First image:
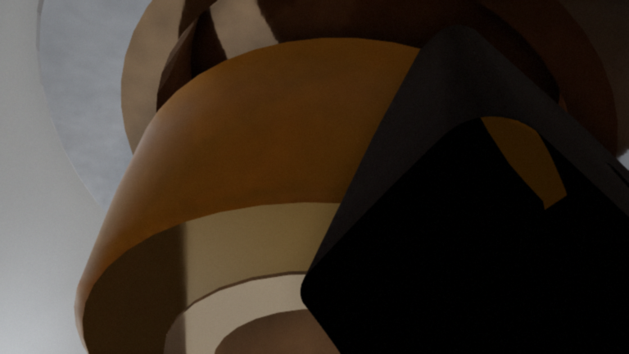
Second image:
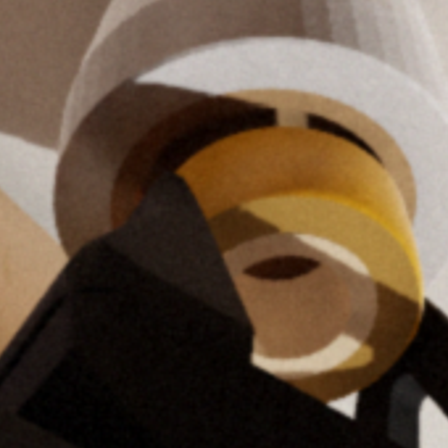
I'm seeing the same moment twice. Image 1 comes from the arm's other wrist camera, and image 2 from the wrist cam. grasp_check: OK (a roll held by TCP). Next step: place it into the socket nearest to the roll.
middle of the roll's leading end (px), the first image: [342, 212]
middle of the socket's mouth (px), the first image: [352, 163]
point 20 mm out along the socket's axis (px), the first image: [317, 317]
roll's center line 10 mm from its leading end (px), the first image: [338, 292]
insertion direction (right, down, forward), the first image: [0.19, -0.66, 0.72]
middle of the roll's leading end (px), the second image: [278, 232]
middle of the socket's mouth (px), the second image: [263, 210]
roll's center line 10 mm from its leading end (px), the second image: [282, 271]
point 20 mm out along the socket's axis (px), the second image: [270, 300]
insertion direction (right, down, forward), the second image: [-0.03, -0.49, 0.87]
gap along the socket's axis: 5.5 mm
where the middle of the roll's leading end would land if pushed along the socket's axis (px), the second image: [276, 209]
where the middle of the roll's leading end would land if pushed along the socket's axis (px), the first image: [350, 178]
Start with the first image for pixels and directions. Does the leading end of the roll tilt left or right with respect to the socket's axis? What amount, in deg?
left, 7 degrees
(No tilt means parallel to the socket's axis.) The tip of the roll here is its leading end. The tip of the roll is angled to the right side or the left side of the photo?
It is angled to the left side.
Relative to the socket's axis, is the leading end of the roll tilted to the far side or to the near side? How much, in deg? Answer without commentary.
0 degrees
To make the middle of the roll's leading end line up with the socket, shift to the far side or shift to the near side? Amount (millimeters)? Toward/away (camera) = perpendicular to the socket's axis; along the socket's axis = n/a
near side, 2.2 mm
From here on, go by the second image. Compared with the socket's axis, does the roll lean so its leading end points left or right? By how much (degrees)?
left, 1 degree
